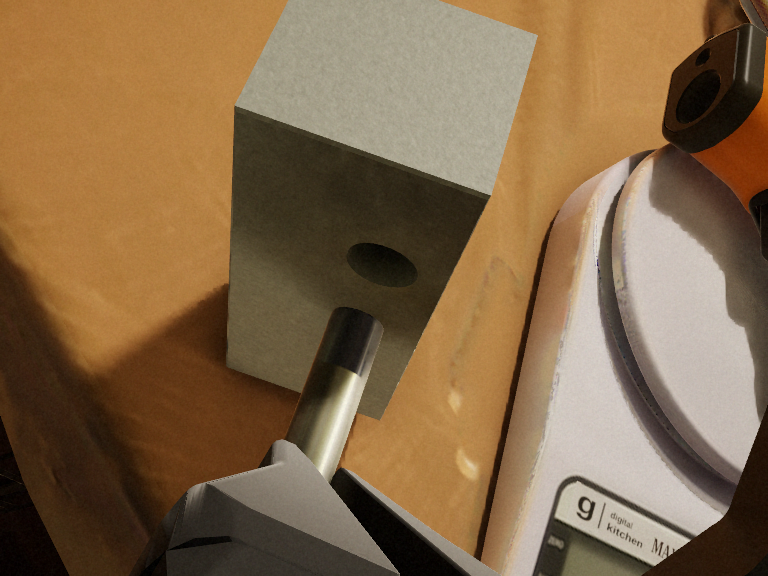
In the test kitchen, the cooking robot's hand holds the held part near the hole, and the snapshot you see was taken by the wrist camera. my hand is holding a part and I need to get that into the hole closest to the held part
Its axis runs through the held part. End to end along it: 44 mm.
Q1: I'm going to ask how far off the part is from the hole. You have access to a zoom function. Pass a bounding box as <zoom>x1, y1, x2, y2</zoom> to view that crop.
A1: <zoom>240, 240, 530, 530</zoom>
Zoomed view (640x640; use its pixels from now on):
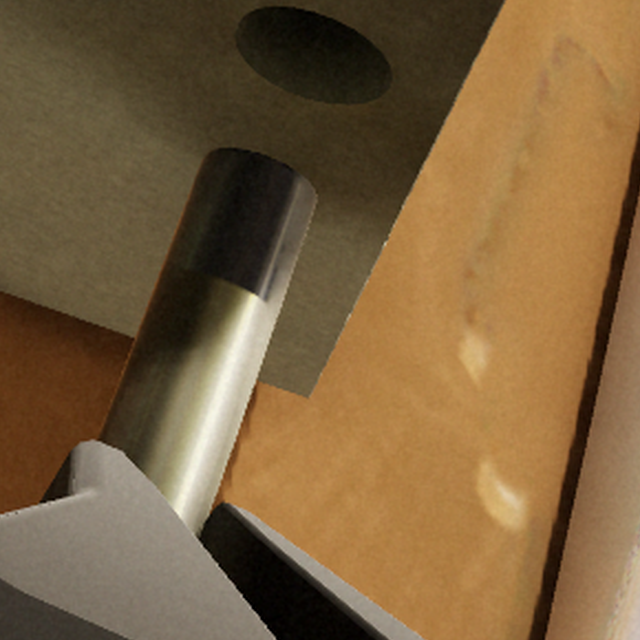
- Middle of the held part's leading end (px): (265, 165)
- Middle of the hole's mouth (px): (313, 56)
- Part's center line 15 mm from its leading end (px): (208, 324)
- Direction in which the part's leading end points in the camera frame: [0.29, -0.84, 0.46]
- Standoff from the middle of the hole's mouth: 10.1 mm
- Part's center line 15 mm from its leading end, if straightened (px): (209, 321)
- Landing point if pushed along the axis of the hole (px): (299, 68)
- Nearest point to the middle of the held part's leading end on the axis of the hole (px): (278, 155)
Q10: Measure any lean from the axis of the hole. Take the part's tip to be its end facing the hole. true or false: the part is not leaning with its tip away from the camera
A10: true
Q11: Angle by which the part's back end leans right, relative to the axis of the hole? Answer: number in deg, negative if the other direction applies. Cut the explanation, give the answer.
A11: 0
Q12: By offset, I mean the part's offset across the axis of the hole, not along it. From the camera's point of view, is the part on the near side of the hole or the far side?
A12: The far side.
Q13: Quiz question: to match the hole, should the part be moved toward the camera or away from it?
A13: Toward it
